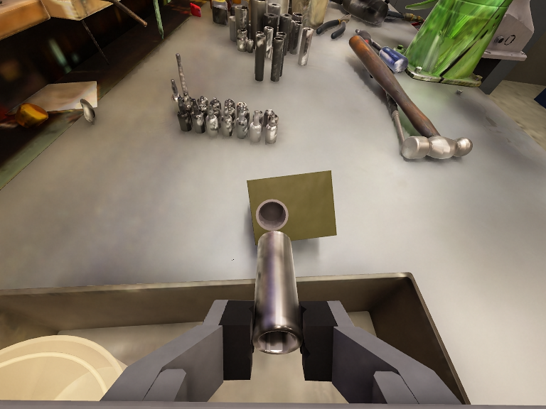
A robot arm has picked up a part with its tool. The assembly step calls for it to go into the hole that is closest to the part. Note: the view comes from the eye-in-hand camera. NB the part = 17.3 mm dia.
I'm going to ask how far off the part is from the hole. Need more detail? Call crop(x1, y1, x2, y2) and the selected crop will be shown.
crop(180, 130, 410, 360)
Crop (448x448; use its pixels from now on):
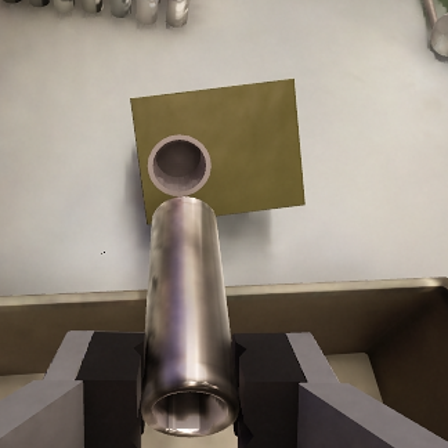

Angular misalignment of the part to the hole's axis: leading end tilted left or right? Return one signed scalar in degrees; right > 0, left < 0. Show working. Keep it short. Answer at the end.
Leading end at (184, 220)
30 mm back along its center line: (186, 315)
If it were straight, that would be at (188, 263)
The difference has a component of 1.5 px left
At about 4.85 px/mm, that's 1.5 / 4.85 = 0.3 mm
Its back end leans asin(0.3 / 30) = 1° that way, so its leading end points right
Answer: 1

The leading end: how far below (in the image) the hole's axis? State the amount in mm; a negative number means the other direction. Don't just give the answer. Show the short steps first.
Leading end at (184, 220), hole at (179, 165)
Gap along the axis ≈ 41.4 mm
Pushed straight in, it lands at (180, 187)
Its miss has a component of 21.2 px down in the image
Scale that way ≈ 2.7 px/mm
Offset = 21.2 / 2.7 = 7.9 mm
Answer: 7.9

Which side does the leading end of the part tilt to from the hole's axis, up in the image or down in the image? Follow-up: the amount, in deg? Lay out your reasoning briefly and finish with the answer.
Leading end at (184, 220)
30 mm back along its center line: (186, 315)
If it were straight, that would be at (188, 263)
The difference has a component of 58.6 px down in the image
At about 4.63 px/mm, that's 58.6 / 4.63 = 12.7 mm
Its back end leans asin(12.7 / 30) = 25° that way, so its leading end points up in the image
Answer: 25° up

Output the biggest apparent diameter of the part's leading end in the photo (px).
64

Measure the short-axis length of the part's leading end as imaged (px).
48

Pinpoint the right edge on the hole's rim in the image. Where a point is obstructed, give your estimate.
(206, 165)

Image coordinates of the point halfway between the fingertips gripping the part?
(188, 362)

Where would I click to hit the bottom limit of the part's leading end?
(183, 243)

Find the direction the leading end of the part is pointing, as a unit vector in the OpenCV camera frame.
[-0.01, -0.53, 0.85]
